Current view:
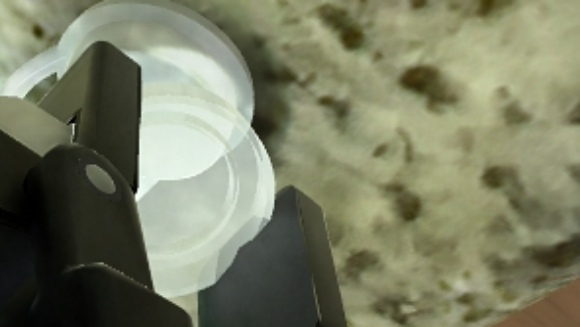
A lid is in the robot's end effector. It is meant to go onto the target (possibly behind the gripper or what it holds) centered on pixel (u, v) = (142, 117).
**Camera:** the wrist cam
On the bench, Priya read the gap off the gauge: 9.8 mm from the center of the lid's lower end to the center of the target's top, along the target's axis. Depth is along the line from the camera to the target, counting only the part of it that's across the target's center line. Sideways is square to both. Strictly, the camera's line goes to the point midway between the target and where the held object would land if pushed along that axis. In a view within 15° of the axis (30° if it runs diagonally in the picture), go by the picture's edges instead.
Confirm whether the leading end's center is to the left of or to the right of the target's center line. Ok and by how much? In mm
5.9 mm right
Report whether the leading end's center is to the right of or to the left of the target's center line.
right
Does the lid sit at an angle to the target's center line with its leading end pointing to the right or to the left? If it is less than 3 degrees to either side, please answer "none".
left
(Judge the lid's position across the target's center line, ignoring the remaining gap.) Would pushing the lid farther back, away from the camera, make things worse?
Yes
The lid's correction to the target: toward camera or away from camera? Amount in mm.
Toward camera, 1.3 mm.
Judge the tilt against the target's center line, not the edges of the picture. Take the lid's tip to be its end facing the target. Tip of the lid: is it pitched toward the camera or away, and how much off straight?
Away, 24°
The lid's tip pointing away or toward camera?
away
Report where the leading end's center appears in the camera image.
(159, 179)
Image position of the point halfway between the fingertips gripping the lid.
(171, 167)
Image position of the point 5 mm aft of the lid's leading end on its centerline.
(162, 194)
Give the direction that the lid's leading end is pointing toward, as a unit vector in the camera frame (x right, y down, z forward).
[-0.18, -0.41, 0.90]
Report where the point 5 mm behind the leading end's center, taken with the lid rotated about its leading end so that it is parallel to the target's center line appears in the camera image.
(150, 202)
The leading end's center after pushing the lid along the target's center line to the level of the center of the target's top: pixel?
(175, 138)
